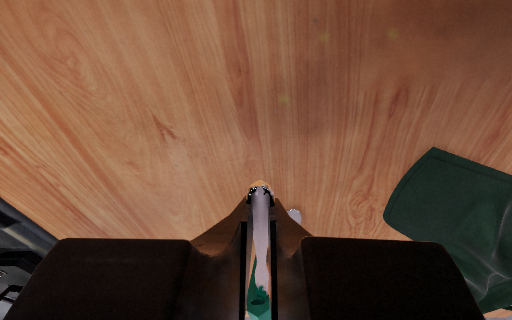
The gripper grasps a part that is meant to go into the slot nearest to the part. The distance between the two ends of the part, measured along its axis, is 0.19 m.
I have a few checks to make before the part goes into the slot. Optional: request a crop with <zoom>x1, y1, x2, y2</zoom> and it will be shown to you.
<zoom>220, 220, 320, 320</zoom>
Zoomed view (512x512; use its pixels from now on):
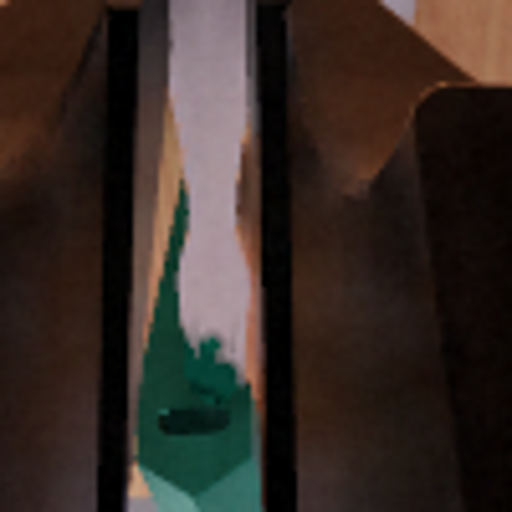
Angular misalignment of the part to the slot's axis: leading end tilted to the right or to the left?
left
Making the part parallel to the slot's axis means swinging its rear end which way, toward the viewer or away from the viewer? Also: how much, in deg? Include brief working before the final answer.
Leading end at (215, 403)
50 mm back along its center line: (215, 320)
If it were straight, that would be at (188, 309)
The difference has a component of 19.1 px toward the viewer
At about 5.92 px/mm, that's 19.1 / 5.92 = 3.2 mm
Its rear end leans asin(3.2 / 50) = 4° that way, so its leading end points away from the viewer
Final answer: 4° away
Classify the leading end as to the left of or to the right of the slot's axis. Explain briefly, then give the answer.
Leading end at (215, 403), slot at (193, 420)
Gap along the axis ≈ 3.5 mm
Pushed straight in, it lands at (217, 408)
Its miss has a component of 26.6 px to the right
Scale that way ≈ 4.96 px/mm
Offset = 26.6 / 4.96 = 5.4 mm
Final answer: right
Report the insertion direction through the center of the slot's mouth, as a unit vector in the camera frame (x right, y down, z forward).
[0.11, 0.72, 0.68]
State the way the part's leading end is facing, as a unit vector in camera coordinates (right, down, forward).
[0.02, 0.70, 0.71]
